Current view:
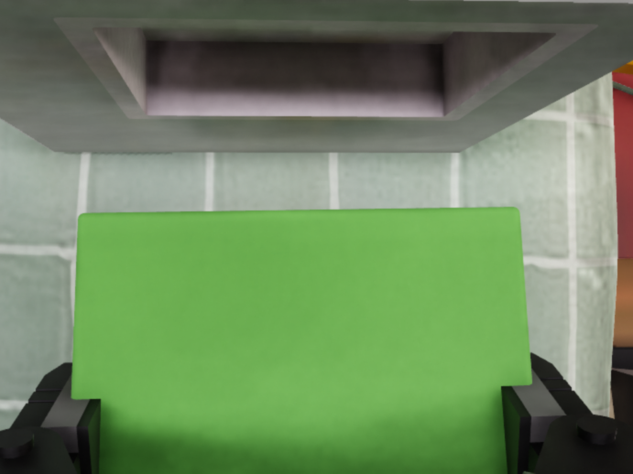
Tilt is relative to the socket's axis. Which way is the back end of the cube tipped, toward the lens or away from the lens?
Toward the lens
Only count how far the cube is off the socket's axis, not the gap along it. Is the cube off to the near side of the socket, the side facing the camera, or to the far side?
far
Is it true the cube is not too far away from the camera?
No
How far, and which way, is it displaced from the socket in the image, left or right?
3.2 mm left
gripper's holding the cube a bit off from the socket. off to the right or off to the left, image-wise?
to the left
